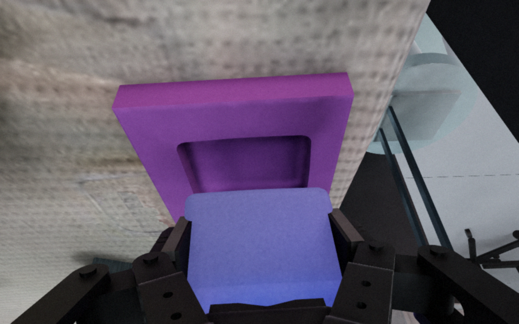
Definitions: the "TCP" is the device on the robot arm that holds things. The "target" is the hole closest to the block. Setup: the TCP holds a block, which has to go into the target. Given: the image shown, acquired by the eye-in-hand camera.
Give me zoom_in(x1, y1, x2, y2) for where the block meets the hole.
zoom_in(150, 40, 430, 320)
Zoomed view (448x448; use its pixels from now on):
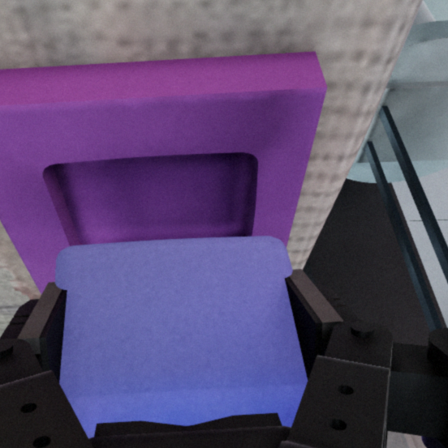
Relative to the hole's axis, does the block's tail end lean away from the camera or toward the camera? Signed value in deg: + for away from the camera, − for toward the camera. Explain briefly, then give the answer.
If it were straight, the block would be seen about 63° from end-on
It's seen about 63° from end-on
Its tail end leans 63 - 63 = 0°
=> 0
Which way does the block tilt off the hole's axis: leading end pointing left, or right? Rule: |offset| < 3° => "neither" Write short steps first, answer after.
Leading end at [173, 289]
30 mm back along its center line: [178, 374]
If it were straight, that would be at [177, 374]
The difference has a component of 1.0 px right
At about 3.15 px/mm, that's 1.0 / 3.15 = 0.3 mm
Its tail end leans asin(0.3 / 30) = 1° that way, so its leading end points left
=> neither
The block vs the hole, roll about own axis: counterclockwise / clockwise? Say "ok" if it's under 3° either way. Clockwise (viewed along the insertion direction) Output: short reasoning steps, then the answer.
Across its leading end, its midline runs from [75, 293] to [271, 284]
Matched to the hole, that would run from [76, 295] to [271, 282]
So it's rolled about 2° clockwise
=> ok
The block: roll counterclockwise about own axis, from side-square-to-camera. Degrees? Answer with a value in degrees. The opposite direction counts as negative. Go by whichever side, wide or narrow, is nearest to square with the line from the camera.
-1
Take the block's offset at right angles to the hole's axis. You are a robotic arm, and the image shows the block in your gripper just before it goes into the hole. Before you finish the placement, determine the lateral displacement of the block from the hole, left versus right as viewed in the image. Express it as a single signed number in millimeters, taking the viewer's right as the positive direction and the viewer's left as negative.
+4.9 mm
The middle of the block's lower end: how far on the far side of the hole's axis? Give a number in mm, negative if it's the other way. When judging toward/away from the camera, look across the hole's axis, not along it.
5.4
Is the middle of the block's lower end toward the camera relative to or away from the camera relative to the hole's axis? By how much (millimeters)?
Away, 5.4 mm
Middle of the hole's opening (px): [158, 220]
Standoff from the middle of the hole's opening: 26.0 mm
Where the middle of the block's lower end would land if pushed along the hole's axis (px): [171, 227]
